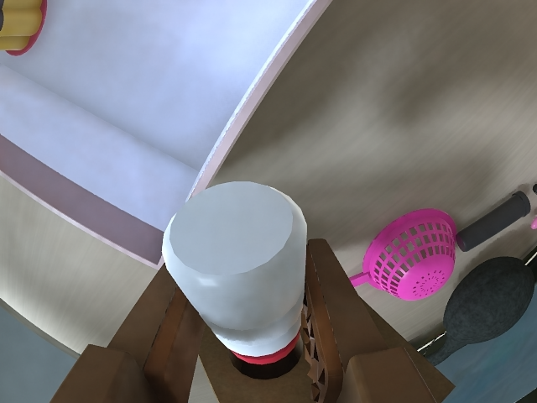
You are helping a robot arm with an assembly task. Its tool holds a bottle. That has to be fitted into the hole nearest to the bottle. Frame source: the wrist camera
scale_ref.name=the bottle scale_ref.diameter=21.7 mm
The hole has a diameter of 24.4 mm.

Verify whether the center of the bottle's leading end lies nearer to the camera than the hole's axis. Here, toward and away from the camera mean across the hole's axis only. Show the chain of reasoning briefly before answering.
Leading end at (261, 329), hole at (265, 345)
Gap along the axis ≈ 15.8 mm
Pushed straight in, it lands at (267, 353)
Its miss has a component of 8.1 px nearer to the camera
Scale that way ≈ 2.63 px/mm
Offset = 8.1 / 2.63 = 3.1 mm
Answer: yes

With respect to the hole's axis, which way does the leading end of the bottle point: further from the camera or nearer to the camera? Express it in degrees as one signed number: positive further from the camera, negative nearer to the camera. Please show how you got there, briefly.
Leading end at (261, 329)
30 mm back along its center line: (244, 273)
If it were straight, that would be at (246, 248)
The difference has a component of 21.6 px nearer to the camera
At about 3.58 px/mm, that's 21.6 / 3.58 = 6.0 mm
Its tail end leans asin(6.0 / 30) = 12° that way, so its leading end points further from the camera
Answer: 12

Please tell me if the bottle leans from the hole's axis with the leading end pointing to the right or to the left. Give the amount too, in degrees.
right, 2°

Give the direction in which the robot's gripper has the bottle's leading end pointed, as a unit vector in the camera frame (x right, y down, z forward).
[0.09, 0.73, 0.68]

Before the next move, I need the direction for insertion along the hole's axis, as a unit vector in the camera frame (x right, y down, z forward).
[0.09, 0.85, 0.52]
